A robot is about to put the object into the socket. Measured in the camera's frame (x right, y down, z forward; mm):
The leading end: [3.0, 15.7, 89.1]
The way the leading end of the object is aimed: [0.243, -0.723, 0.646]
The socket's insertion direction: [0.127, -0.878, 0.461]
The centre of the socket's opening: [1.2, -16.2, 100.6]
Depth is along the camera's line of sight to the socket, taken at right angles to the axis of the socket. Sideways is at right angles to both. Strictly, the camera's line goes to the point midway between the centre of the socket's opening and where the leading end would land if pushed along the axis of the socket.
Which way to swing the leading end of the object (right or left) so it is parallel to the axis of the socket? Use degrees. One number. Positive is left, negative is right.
+8

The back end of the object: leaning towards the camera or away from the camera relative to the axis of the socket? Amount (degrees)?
Towards, 13°

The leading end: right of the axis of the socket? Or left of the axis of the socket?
Right

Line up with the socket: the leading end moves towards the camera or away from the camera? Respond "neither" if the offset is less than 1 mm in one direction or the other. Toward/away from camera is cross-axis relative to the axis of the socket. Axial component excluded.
Towards
